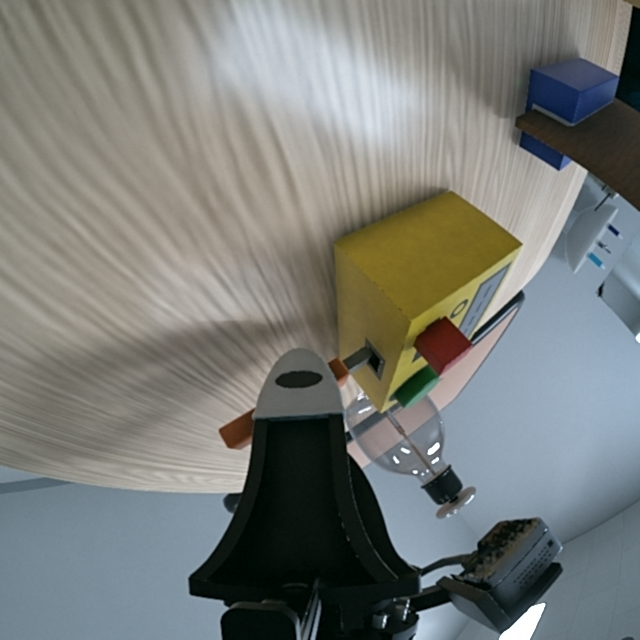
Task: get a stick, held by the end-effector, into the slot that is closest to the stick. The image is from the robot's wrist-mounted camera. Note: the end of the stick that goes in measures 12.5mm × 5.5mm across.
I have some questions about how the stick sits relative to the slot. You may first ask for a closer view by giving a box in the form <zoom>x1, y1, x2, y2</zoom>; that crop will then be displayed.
<zoom>320, 310, 420, 410</zoom>
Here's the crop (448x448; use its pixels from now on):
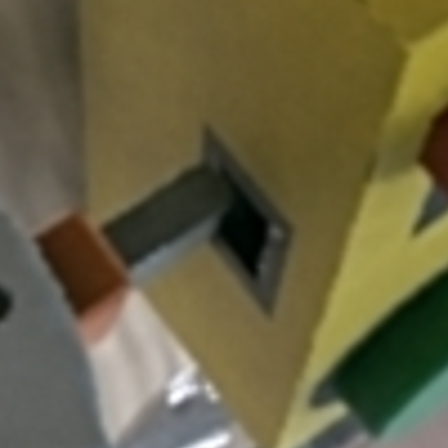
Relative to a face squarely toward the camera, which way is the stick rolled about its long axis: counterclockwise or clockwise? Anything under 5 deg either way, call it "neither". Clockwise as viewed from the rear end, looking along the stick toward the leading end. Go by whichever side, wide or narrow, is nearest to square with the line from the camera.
counterclockwise
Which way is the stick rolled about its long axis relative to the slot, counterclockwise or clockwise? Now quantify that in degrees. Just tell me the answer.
11 deg clockwise
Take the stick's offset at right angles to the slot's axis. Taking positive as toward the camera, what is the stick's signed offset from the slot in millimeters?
+8.2 mm
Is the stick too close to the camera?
Yes.
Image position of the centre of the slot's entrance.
(239, 226)
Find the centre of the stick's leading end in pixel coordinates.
(213, 195)
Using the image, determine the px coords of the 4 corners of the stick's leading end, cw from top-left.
(208, 152), (241, 197), (218, 234), (187, 192)
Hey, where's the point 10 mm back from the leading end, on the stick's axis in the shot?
(132, 248)
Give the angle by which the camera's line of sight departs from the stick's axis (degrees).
71
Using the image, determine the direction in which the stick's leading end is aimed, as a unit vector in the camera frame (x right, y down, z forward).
[0.83, -0.49, 0.26]
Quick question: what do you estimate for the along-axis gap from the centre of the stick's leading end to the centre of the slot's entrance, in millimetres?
3.3
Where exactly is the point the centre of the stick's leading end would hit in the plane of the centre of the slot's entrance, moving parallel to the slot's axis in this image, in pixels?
(239, 178)
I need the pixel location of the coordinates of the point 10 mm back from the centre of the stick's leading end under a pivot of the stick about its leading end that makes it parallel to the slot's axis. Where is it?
(131, 246)
